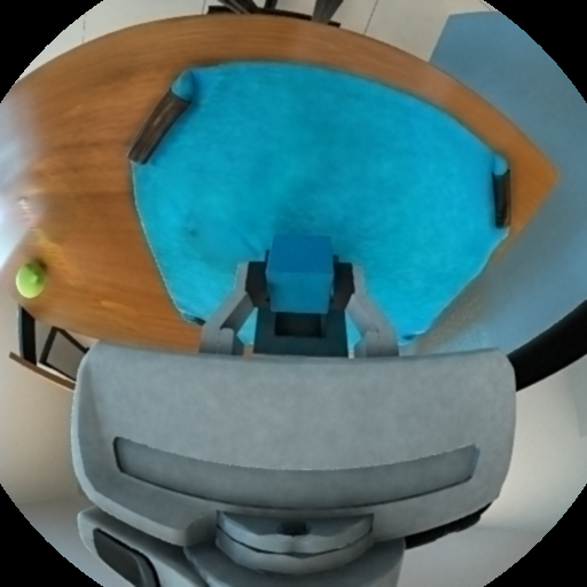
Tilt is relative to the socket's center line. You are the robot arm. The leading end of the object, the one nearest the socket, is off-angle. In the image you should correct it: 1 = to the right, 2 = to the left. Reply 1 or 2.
2
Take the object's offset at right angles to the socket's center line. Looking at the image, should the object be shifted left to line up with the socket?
No
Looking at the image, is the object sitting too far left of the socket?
Yes
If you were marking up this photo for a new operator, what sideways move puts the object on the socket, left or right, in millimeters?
Right, 2.4 mm
